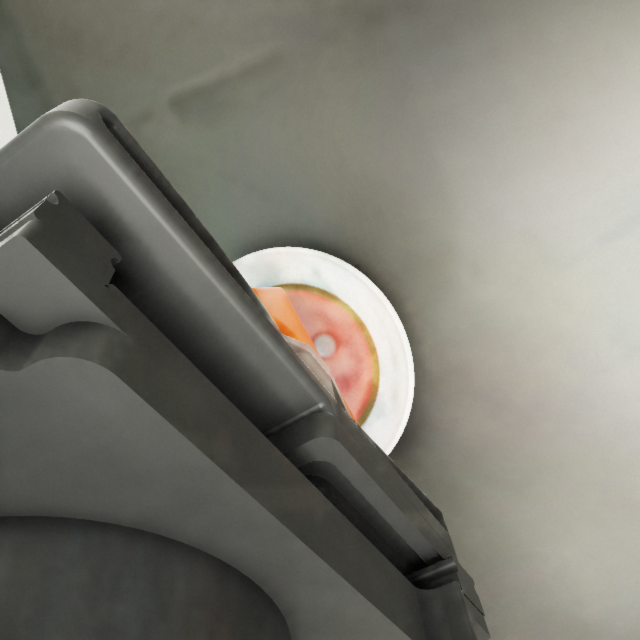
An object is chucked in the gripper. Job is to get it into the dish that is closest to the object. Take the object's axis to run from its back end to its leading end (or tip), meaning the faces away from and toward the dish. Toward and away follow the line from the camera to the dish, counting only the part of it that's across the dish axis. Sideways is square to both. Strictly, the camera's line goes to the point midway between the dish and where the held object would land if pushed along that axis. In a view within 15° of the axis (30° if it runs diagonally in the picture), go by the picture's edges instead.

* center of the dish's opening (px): (287,373)
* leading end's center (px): (289,383)
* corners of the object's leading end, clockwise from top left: (212,327), (282,285), (370,443), (296,480)
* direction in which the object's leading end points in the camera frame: [0.23, -0.07, 0.97]
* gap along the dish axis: 2.8 mm
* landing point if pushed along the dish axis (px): (292,382)
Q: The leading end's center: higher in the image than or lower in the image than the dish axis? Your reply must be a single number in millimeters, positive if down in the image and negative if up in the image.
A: 3.4
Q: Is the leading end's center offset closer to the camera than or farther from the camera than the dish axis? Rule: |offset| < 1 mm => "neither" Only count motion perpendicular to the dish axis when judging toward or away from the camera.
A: neither
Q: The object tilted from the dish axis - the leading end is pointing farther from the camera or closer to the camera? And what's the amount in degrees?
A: farther, 6°
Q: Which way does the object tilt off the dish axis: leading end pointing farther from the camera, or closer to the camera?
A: farther
